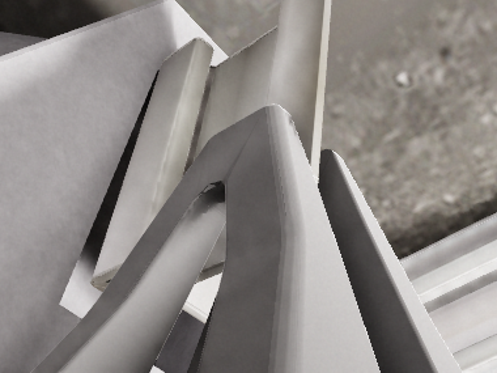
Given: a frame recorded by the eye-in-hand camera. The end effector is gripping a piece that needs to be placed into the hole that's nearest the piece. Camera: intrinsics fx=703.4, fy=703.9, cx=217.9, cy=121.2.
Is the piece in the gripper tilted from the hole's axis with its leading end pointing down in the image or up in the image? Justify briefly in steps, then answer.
Leading end at (213, 220)
30 mm back along its center line: (326, 166)
If it were straight, that would be at (333, 191)
The difference has a component of 25.8 px up in the image
At about 5.42 px/mm, that's 25.8 / 5.42 = 4.8 mm
Its back end leans asin(4.8 / 30) = 9° that way, so its leading end points down in the image
Answer: Down
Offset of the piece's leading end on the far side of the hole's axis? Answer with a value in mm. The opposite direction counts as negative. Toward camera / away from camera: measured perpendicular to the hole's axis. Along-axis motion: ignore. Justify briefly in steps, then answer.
Leading end at (213, 220), hole at (193, 236)
Gap along the axis ≈ 6.4 mm
Pushed straight in, it lands at (191, 225)
Its miss has a component of 0.4 px away from the camera
Scale that way ≈ 3.12 px/mm
Offset = 0.4 / 3.12 = 0.1 mm
Answer: 0.1
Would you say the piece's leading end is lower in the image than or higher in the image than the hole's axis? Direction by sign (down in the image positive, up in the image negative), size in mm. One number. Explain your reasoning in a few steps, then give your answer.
Leading end at (213, 220), hole at (193, 236)
Gap along the axis ≈ 6.4 mm
Pushed straight in, it lands at (191, 225)
Its miss has a component of 11.2 px up in the image
Scale that way ≈ 4.67 px/mm
Offset = 11.2 / 4.67 = 2.4 mm
Answer: -2.4
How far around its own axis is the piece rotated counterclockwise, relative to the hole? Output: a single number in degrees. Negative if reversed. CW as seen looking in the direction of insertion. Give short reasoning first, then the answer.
Across its leading end, its midline runs from (127, 156) to (287, 275)
Matched to the hole, that would run from (127, 157) to (287, 275)
So it's rolled about 0°
Answer: 0
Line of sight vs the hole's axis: 48°
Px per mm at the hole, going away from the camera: 3.1
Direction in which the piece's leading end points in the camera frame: [-0.70, 0.41, 0.58]
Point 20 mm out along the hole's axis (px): (266, 220)
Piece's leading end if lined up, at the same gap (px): (215, 231)
